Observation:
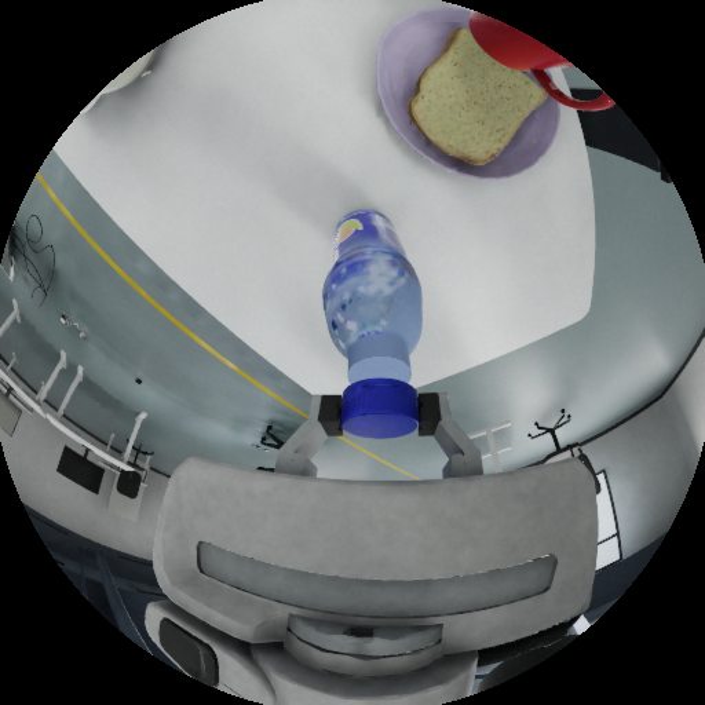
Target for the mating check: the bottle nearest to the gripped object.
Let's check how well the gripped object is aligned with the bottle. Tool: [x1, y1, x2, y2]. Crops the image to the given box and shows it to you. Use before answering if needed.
[300, 340, 440, 480]
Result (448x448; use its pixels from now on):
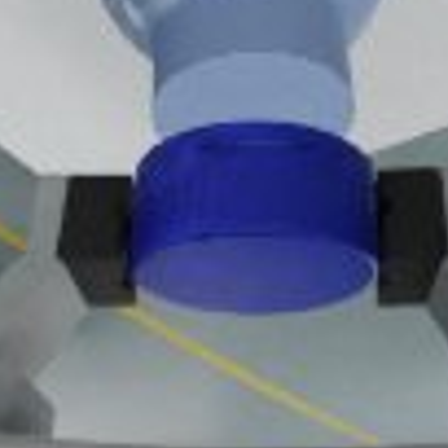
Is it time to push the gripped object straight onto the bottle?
Not yet. Swing the gripped object's tail end 4° right and 5° toward the camera, pivoting on its leading end. Shift the gripped object 0.5 mm right and 6.7 mm toward the camera. Then guide it straight on.
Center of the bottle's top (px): (253, 119)
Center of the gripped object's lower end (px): (255, 181)
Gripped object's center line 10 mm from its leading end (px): (255, 236)
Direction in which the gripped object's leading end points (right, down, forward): [0.06, -0.80, 0.60]
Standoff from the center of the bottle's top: 8.1 mm
